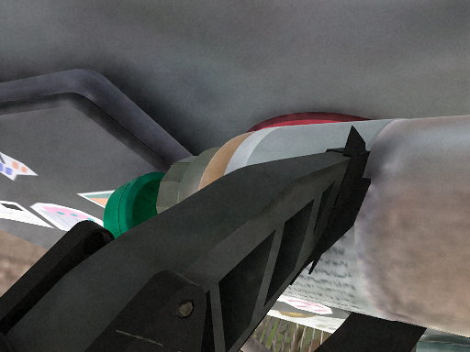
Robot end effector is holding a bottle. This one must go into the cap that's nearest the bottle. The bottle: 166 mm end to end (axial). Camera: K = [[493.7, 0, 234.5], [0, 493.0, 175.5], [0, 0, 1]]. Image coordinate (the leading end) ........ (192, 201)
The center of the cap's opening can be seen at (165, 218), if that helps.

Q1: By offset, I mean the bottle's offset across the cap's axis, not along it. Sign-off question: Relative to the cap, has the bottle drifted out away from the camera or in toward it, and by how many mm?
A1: In toward the camera, 4.9 mm
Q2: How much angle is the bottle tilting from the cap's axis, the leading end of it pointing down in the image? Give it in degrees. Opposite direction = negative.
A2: -14
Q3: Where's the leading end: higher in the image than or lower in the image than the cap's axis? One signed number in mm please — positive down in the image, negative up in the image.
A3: -3.3
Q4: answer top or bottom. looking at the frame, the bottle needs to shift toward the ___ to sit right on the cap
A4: bottom
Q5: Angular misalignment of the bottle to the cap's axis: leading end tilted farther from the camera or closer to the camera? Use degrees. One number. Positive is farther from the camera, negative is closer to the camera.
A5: 5
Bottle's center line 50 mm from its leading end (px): (299, 210)
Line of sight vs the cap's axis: 41°
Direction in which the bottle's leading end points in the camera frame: [-0.73, -0.02, 0.68]
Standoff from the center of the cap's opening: 23.0 mm
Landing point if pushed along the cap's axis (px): (154, 213)
